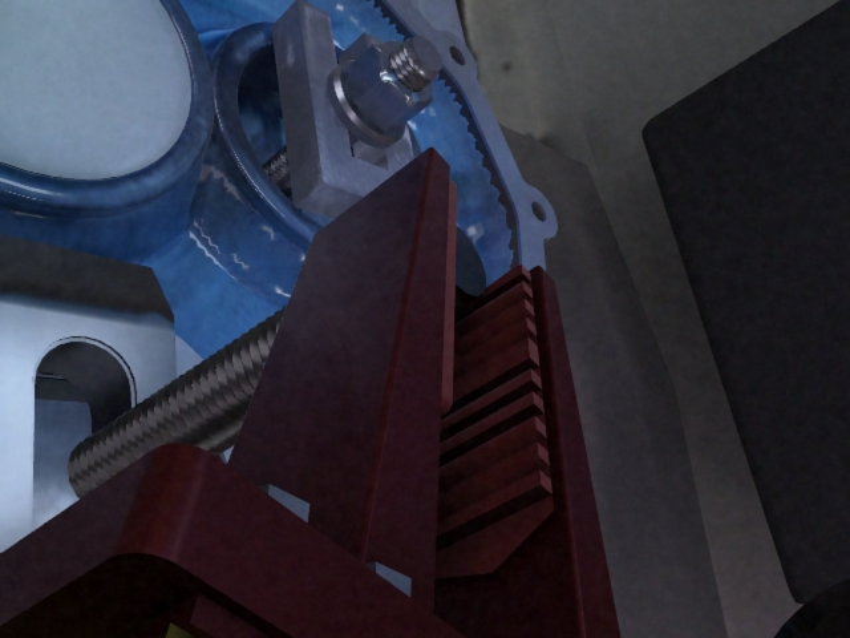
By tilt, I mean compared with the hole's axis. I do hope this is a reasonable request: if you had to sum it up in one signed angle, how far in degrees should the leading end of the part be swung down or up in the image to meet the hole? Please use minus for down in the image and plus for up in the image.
+6.7°
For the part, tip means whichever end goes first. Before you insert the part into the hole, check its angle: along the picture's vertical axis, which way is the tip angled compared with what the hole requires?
Down
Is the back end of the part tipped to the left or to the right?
right
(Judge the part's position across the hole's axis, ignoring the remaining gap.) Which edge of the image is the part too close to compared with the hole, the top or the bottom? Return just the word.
bottom
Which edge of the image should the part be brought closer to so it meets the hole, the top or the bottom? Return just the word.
top
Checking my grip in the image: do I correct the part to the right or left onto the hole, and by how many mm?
Left, 3.0 mm
